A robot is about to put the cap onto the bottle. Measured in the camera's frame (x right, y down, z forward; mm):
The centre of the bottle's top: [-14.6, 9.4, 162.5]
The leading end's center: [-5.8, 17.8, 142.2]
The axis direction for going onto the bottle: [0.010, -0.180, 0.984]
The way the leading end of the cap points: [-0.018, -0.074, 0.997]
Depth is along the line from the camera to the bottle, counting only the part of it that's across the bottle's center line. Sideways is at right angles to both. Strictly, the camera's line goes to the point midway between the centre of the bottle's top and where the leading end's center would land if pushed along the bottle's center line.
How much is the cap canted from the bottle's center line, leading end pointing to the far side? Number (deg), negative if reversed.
6

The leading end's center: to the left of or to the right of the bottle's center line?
Right

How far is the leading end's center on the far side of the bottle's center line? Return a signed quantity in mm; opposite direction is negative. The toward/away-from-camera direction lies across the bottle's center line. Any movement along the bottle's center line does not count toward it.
1.9
